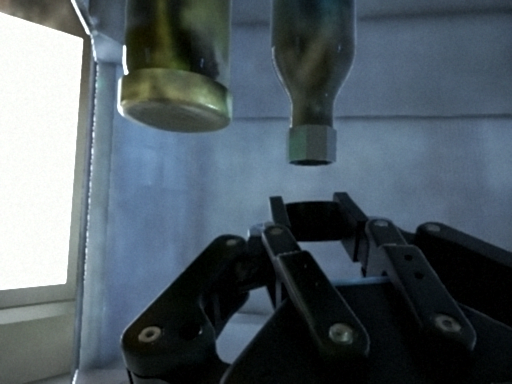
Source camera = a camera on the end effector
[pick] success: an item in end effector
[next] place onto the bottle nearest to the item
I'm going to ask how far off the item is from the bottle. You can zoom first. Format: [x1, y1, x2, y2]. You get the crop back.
[240, 140, 370, 270]
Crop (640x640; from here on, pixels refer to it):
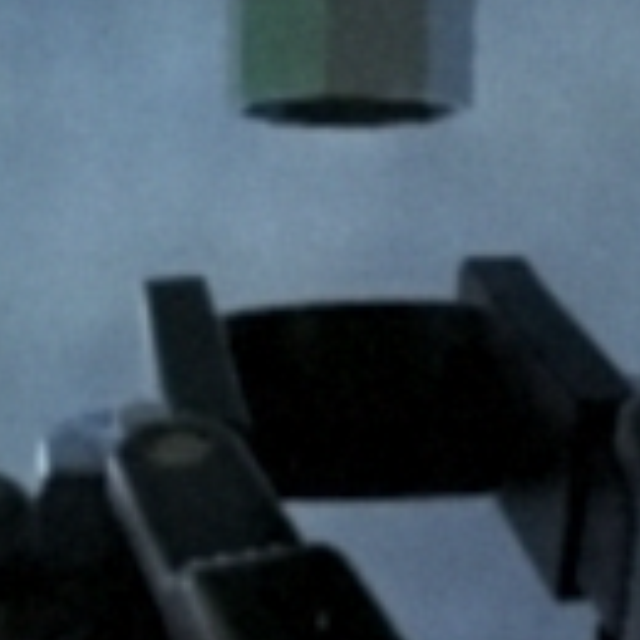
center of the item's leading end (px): (346, 312)
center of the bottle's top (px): (345, 113)
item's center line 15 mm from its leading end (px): (354, 452)
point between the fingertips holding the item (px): (326, 350)
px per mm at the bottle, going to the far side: 1.4
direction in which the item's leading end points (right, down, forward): [-0.03, -0.99, 0.13]
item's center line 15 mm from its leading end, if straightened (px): (344, 451)
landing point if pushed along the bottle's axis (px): (348, 123)
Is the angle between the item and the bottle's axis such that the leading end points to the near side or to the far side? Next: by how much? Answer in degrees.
4 deg to the far side
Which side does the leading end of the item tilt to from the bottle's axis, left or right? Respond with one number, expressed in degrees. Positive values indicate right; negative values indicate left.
-4
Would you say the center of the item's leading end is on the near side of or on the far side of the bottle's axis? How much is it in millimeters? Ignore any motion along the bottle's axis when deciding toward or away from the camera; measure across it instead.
Can't tell exactly from this view: probably between 6.0 mm to the far side and 21.0 mm to the far side. I'd look again from closer, or from another side.
